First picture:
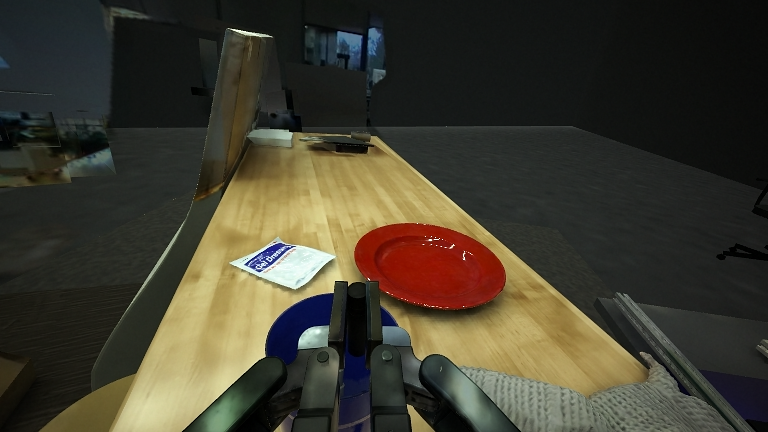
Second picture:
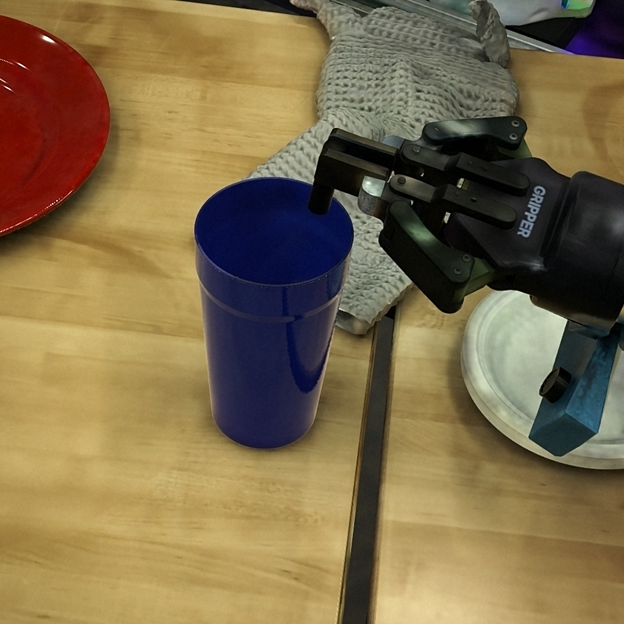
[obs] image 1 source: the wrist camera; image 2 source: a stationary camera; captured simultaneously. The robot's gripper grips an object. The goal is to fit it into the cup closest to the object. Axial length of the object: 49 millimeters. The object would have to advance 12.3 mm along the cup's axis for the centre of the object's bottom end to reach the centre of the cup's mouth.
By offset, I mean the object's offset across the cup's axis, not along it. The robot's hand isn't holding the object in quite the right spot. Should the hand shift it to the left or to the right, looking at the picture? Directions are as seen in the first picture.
It should shift it to the left.
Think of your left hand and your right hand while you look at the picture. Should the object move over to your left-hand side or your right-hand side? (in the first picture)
It should move over to the left-hand side.
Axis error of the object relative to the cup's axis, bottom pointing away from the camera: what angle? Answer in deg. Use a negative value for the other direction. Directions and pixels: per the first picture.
8.5
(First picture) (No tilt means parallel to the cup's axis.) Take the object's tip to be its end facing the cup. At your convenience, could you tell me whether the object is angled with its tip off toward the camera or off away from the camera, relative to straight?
Away
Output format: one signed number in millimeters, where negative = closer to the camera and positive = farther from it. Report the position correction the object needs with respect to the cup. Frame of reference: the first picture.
20.1
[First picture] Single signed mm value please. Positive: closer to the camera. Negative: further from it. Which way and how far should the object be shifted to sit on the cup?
-20.1
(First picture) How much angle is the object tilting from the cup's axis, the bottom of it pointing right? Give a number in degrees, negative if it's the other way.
3.3
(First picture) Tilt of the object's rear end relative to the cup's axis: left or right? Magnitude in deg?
3.3° left
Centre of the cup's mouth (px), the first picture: (336, 335)
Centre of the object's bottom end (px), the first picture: (357, 347)
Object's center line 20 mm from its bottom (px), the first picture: (357, 325)
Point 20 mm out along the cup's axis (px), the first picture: (337, 312)
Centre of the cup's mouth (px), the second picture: (274, 229)
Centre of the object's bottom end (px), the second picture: (318, 206)
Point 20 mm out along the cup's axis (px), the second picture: (275, 202)
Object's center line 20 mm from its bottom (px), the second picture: (325, 182)
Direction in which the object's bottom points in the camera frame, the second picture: [-0.17, 0.61, 0.77]
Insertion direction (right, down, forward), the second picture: [-0.05, 0.70, 0.72]
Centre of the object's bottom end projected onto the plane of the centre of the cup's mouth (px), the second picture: (317, 223)
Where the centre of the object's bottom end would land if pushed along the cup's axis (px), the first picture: (356, 362)
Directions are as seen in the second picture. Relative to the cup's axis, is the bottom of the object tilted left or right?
Left
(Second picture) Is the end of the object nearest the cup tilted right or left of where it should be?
left
